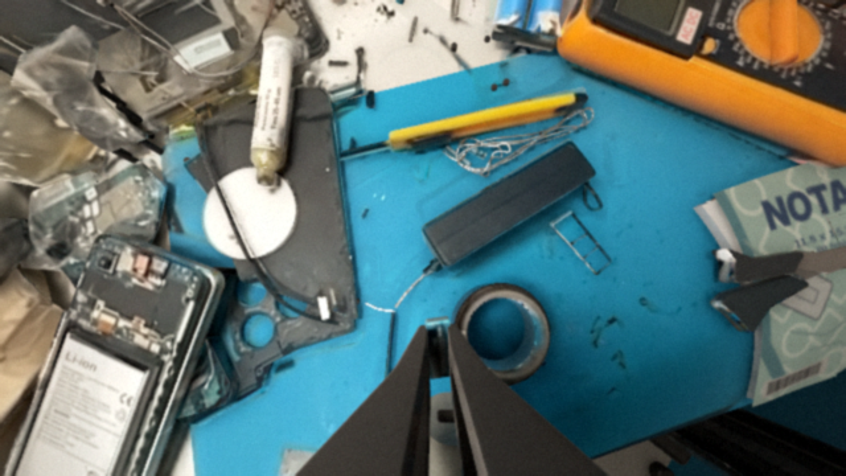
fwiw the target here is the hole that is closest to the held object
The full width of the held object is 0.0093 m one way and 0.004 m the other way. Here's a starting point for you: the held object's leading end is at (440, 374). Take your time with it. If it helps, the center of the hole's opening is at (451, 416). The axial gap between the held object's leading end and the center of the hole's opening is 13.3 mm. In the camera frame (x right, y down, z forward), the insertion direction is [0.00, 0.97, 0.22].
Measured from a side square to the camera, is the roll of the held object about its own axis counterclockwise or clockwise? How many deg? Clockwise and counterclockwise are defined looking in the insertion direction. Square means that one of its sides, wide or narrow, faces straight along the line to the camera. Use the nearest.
counterclockwise, 7.3 degrees
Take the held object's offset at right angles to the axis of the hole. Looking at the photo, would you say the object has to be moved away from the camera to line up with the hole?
No
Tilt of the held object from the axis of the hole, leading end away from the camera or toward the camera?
away
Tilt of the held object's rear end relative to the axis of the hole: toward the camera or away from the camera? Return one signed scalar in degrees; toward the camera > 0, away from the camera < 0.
11.9
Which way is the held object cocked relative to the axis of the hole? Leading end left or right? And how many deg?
right, 2.8 degrees
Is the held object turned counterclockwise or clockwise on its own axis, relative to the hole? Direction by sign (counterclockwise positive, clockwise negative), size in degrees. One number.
7.0
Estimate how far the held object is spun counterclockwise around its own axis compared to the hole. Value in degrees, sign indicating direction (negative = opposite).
7.0
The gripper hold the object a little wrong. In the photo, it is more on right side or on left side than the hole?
Left side
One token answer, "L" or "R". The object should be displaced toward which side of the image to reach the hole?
R
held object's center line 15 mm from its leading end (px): (438, 348)
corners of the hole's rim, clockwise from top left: (437, 409), (464, 410), (467, 422), (438, 422)
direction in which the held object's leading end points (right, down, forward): [0.06, 0.91, 0.41]
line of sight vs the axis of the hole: 44.7 degrees
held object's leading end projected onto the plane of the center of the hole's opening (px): (439, 401)
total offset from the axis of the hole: 8 mm
